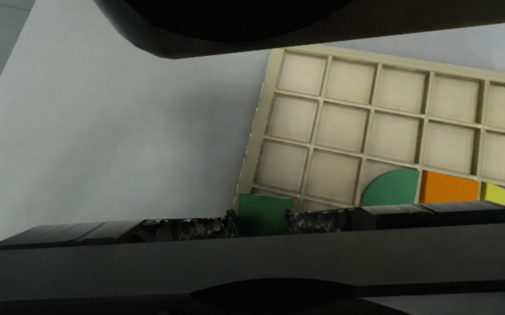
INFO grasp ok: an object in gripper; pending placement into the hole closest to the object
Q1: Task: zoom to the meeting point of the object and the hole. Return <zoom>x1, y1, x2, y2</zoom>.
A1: <zoom>220, 170, 330, 280</zoom>
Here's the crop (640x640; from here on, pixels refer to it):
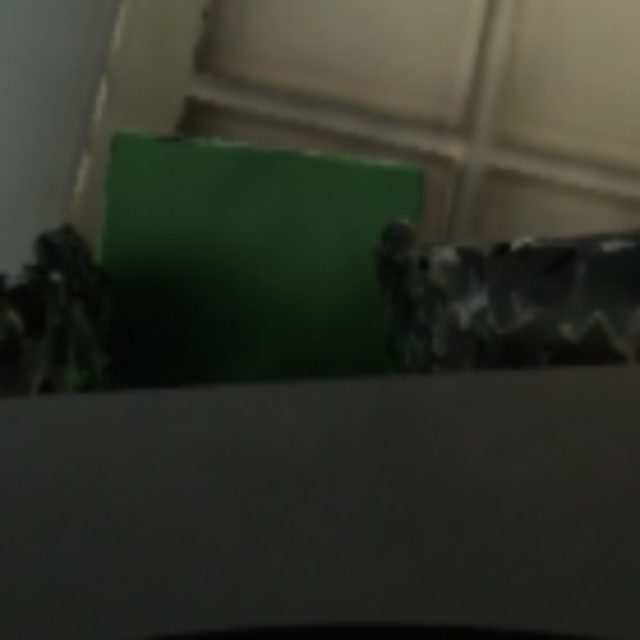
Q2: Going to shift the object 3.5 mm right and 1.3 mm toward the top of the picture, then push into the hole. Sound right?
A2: Not yet. Twist the object 6.5 deg clockwise, as seen from its tail end. Then make that move, and slide it straight in.
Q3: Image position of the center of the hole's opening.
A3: (289, 266)
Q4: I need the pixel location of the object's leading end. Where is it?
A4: (250, 300)
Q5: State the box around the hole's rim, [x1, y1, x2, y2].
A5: [115, 91, 462, 451]
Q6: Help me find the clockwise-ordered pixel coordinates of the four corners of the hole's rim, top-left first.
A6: (182, 91), (462, 157), (402, 451), (115, 376)
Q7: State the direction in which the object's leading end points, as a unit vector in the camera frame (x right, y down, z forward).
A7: [0.06, 0.15, 0.99]
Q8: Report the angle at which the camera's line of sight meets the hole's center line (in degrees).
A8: 6.8
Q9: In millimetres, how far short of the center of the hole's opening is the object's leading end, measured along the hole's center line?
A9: Hard to tell from nearly end-on: about 7 to 20 mm. A look from the side would settle it.
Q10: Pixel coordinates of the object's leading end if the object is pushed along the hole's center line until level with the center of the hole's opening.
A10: (252, 279)
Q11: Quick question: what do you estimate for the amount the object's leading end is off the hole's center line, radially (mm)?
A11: 3.7
